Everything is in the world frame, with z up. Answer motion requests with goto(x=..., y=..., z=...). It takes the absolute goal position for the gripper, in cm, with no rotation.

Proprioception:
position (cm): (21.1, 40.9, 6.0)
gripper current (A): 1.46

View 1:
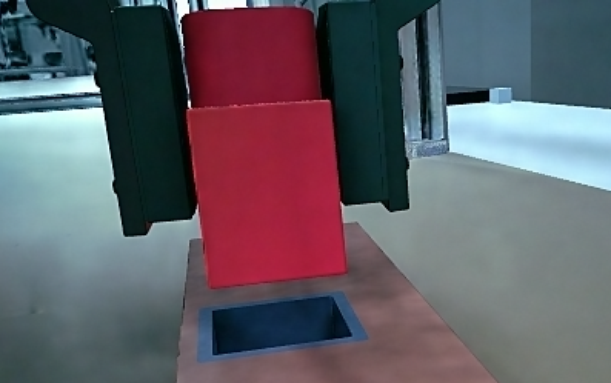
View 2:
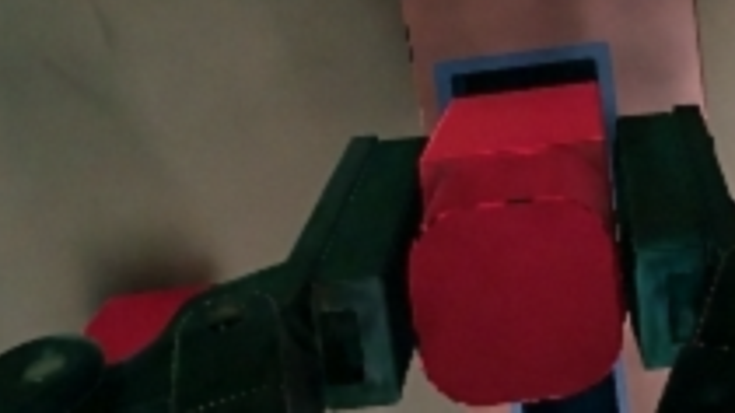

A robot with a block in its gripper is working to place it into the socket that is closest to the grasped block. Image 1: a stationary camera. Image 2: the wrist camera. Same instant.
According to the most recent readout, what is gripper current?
1.46 A
